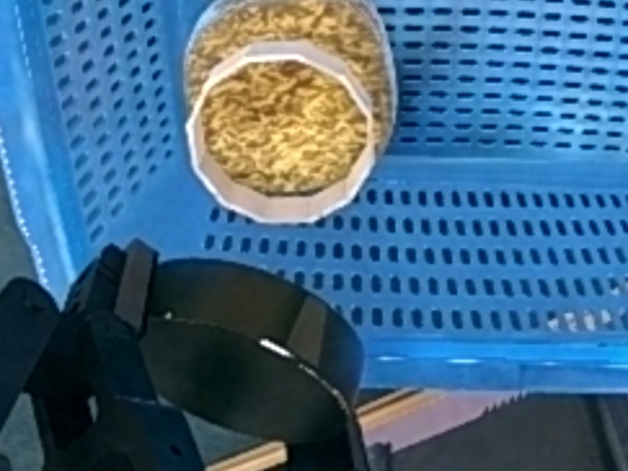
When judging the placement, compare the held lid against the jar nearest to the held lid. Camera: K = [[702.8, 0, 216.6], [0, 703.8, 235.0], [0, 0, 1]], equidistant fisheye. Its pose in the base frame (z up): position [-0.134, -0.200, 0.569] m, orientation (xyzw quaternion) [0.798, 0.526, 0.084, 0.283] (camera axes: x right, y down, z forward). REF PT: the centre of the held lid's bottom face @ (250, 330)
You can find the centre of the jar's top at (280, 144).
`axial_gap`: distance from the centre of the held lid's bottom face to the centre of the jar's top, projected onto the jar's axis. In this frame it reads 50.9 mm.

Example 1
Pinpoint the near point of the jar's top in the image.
(296, 55)
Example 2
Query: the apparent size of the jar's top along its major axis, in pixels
187
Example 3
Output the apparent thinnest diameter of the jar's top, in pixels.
167
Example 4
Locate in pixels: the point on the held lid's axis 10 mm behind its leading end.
(237, 362)
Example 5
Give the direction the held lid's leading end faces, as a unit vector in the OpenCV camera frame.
[0.35, -0.76, 0.54]
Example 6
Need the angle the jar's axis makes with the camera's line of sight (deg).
26
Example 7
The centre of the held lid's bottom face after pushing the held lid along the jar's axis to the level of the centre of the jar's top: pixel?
(269, 228)
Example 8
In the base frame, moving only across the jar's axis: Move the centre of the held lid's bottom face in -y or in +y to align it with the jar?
+y
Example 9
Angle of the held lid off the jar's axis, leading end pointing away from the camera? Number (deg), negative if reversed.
-22
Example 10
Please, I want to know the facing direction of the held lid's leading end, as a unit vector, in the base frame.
[-0.22, 0.33, -0.92]
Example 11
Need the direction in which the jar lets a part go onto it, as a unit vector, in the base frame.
[0.00, 0.00, -1.00]
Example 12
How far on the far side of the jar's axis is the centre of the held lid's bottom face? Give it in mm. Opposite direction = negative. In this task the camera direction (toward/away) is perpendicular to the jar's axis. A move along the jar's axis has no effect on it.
30.4
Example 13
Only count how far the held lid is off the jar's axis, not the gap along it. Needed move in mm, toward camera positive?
30.4 mm
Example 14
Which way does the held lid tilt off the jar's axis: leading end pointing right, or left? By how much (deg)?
9 degrees right
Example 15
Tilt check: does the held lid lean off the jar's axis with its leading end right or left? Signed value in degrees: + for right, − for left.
9
